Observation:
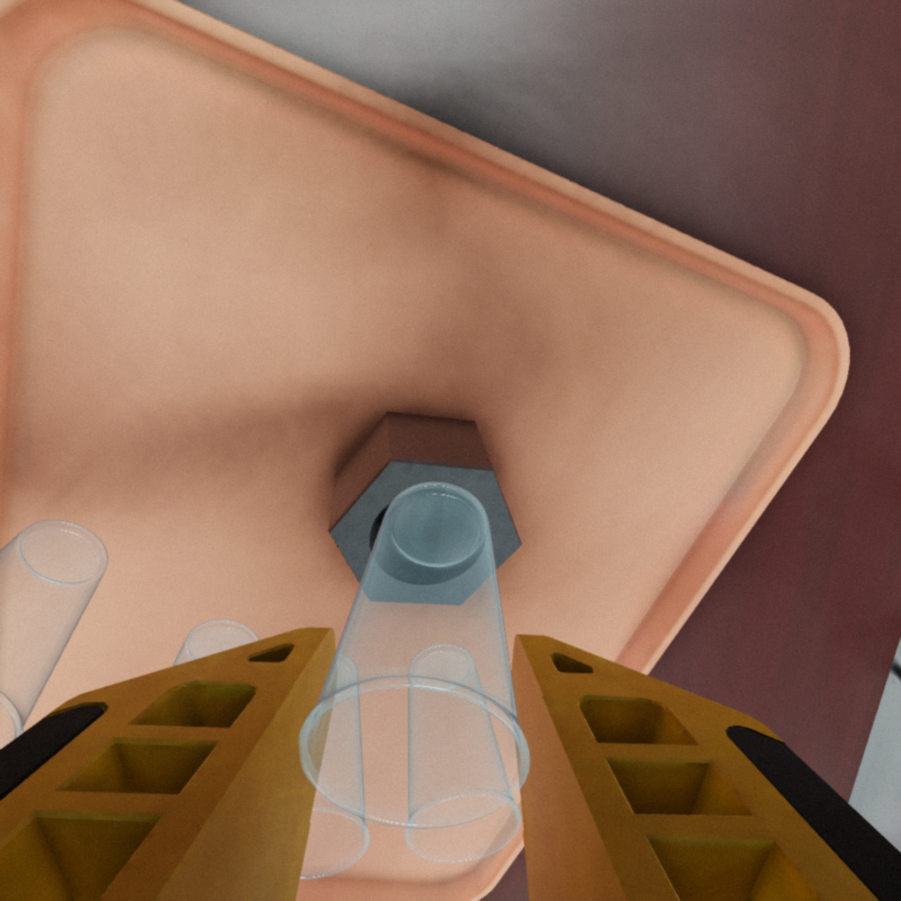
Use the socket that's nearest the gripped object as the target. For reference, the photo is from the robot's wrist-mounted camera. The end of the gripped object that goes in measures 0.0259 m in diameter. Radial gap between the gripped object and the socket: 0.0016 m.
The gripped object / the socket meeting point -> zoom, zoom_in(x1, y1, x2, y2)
zoom_in(190, 340, 730, 880)
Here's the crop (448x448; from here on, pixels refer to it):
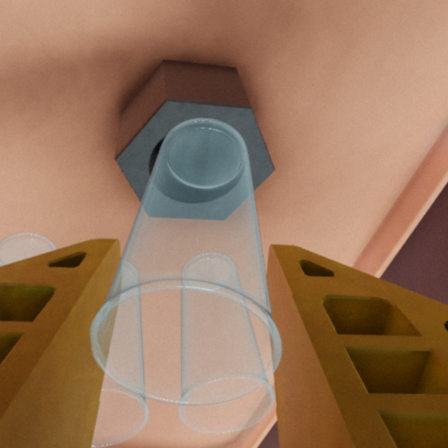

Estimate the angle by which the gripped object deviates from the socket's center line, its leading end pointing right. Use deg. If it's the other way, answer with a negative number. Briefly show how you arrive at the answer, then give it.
Leading end at [204, 155]
50 mm back along its center line: [187, 324]
If it were straight, that would be at [234, 321]
The difference has a component of 46.8 px left
At about 5.78 px/mm, that's 46.8 / 5.78 = 8.1 mm
Its back end leans asin(8.1 / 50) = 9° that way, so its leading end points right
=> 9

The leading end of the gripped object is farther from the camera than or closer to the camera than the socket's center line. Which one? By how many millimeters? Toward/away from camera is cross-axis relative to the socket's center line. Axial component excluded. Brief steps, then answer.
Leading end at [204, 155], socket at [197, 165]
Gap along the axis ≈ 10.5 mm
Pushed straight in, it lands at [200, 133]
Its miss has a component of 30.8 px closer to the camera
Scale that way ≈ 2.81 px/mm
Offset = 30.8 / 2.81 = 11.0 mm
=> closer, 11.0 mm

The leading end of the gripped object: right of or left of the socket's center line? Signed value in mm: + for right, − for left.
2.3
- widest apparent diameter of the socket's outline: 98 px
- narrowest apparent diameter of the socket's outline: 79 px
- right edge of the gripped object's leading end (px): [248, 151]
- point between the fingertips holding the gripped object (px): [191, 261]
